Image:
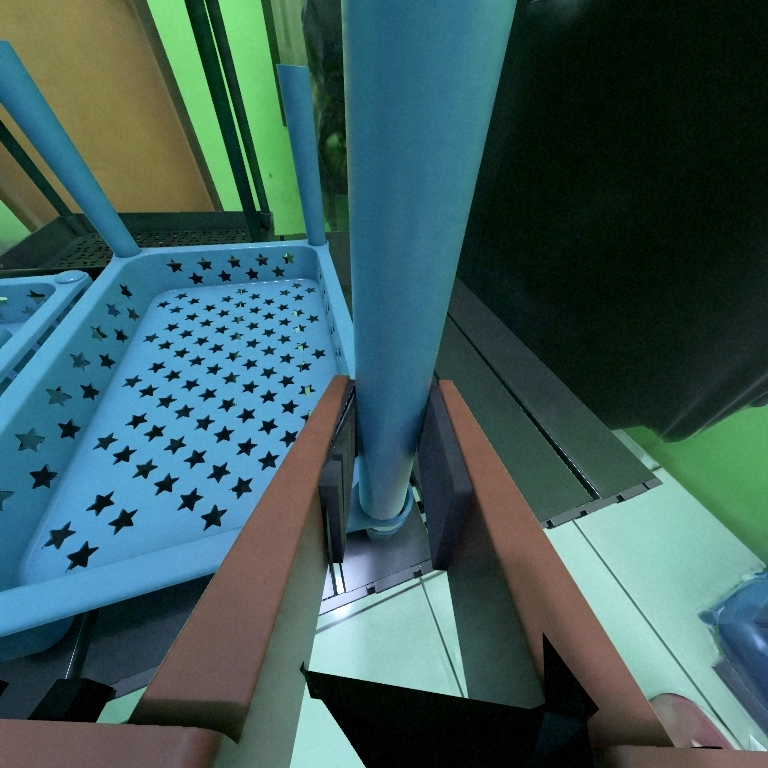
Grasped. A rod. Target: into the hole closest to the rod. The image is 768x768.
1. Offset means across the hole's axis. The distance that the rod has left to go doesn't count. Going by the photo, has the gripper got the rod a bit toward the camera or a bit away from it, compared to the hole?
A bit toward the camera, 3.9 mm.
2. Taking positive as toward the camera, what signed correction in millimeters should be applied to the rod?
-3.9 mm
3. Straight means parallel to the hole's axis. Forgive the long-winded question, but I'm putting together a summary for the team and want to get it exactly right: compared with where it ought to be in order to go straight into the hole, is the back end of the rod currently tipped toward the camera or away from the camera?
Away
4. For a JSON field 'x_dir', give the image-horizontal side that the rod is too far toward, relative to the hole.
left
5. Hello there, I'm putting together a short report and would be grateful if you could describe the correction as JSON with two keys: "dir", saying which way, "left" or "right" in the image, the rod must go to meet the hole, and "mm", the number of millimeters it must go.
{"dir": "right", "mm": 1.3}
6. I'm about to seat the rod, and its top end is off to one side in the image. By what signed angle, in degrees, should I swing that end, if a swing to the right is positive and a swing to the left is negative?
2.5°
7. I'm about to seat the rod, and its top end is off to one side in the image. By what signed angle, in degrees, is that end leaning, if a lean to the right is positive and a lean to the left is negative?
-2.5°
